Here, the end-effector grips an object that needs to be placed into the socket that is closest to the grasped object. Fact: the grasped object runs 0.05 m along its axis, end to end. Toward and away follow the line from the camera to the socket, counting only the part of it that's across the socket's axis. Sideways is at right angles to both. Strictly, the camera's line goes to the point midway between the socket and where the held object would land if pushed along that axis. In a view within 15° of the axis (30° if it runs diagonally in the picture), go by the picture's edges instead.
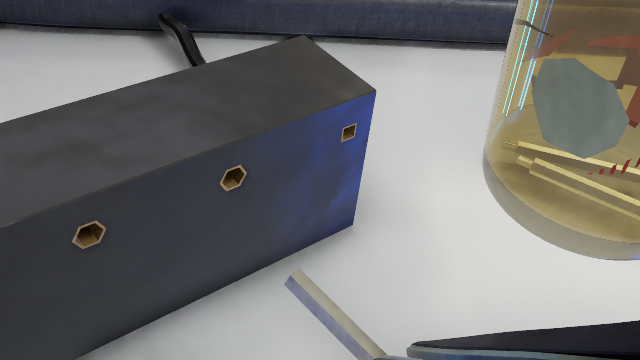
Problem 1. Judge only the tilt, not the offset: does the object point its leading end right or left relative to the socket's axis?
Left
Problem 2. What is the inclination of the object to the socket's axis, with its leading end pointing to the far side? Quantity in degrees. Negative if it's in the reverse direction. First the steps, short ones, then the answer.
If it were straight, the object would be seen about 60° from end-on
It's seen about 73° from end-on
Its back end leans 73 - 60 = 13° to the far side, so its leading end points to the near side
Final answer: -13
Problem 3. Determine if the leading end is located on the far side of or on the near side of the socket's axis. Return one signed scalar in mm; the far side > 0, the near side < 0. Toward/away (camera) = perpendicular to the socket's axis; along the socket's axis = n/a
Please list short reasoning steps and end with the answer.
Leading end at [292, 277], socket at [233, 178]
Gap along the axis ≈ 30.7 mm
Pushed straight in, it lands at [217, 194]
Its miss has a component of 1.5 px to the far side
Scale that way ≈ 2.69 px/mm
Offset = 1.5 / 2.69 = 0.6 mm
Final answer: 0.6
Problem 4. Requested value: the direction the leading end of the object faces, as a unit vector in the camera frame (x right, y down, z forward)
[-0.69, -0.63, 0.36]
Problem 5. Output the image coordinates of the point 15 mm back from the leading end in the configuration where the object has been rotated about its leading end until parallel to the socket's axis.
[336, 326]
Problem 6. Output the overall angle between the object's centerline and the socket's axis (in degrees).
13
